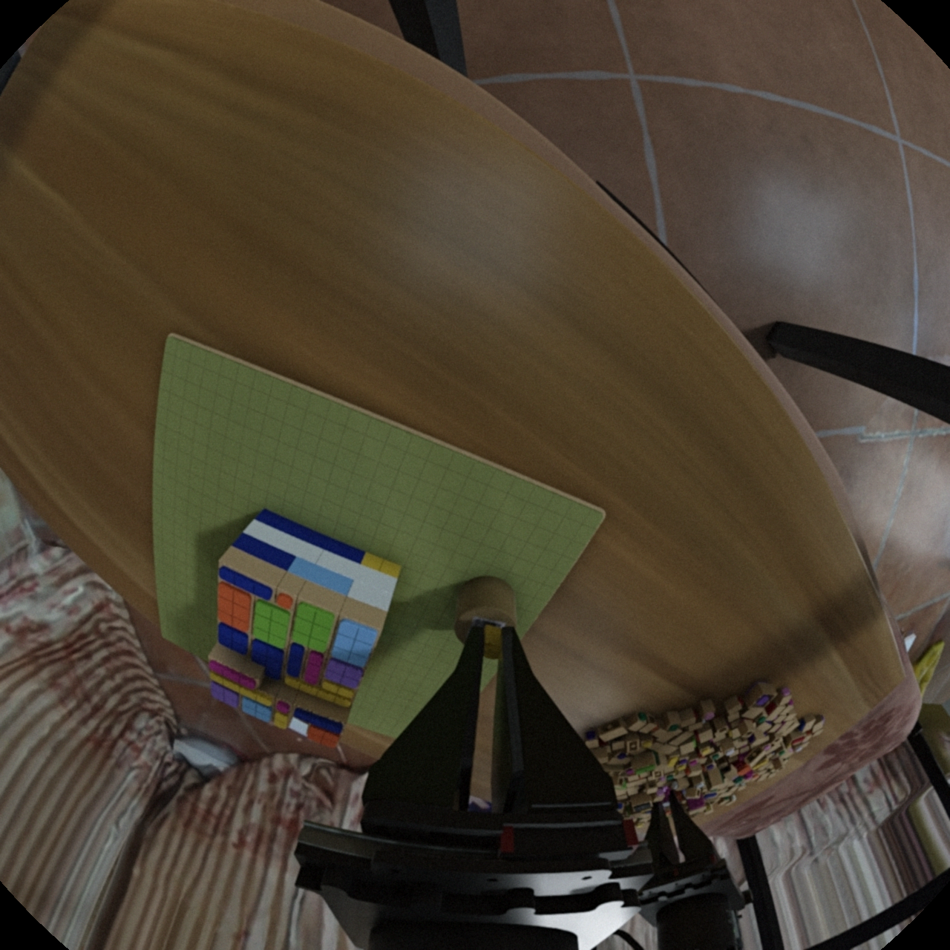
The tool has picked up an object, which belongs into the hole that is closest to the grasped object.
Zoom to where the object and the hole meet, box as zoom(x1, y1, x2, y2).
zoom(440, 590, 540, 690)
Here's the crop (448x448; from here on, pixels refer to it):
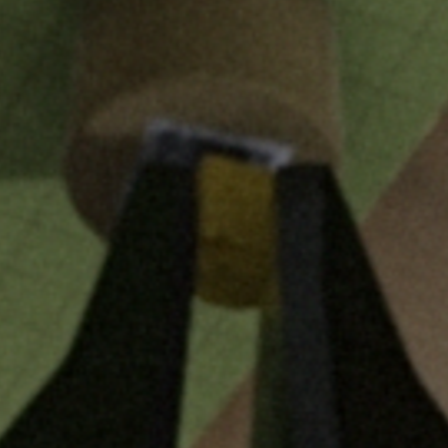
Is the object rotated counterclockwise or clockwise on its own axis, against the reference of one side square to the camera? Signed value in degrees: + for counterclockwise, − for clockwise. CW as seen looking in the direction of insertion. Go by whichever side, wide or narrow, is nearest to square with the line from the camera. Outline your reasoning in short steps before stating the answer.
Across its leading end, its midline runs from (191, 182) to (275, 204)
Square to the camera, that would run from (189, 192) to (278, 194)
So it's rolled about 19° clockwise
=> -19
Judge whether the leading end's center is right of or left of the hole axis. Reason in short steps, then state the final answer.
Leading end at (233, 193), hole at (202, 181)
Gap along the axis ≈ 2.2 mm
Pushed straight in, it lands at (233, 176)
Its miss has a component of 31.2 px right
Scale that way ≈ 11.32 px/mm
Offset = 31.2 / 11.32 = 2.8 mm
=> Right
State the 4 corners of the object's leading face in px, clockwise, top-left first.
(206, 153), (291, 175), (259, 232), (176, 211)
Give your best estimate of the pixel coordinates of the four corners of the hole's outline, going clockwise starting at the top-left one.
(162, 129), (276, 154), (241, 231), (131, 207)
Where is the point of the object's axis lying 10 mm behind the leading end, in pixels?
(231, 276)
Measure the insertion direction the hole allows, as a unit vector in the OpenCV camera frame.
[0.04, -0.41, 0.91]
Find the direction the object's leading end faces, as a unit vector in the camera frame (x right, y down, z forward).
[0.05, -0.41, 0.91]
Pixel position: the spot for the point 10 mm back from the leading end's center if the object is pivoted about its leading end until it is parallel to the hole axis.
(232, 276)
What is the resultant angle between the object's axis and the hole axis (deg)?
1
